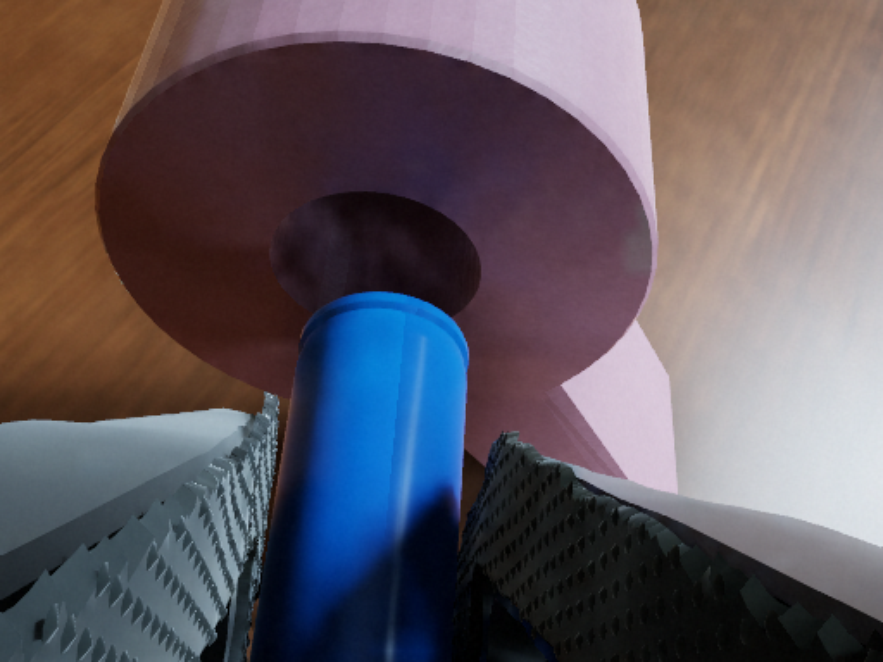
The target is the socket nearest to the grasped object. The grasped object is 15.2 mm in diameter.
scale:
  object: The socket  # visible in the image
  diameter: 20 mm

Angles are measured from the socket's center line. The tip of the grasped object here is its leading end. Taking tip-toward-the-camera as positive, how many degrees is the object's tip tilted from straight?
-5 degrees

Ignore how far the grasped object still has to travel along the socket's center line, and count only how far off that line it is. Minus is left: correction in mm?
-1.8 mm

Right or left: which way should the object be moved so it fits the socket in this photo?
left

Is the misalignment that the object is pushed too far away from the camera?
Yes

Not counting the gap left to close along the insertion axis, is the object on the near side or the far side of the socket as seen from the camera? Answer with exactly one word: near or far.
far

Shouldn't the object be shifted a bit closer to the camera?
Yes
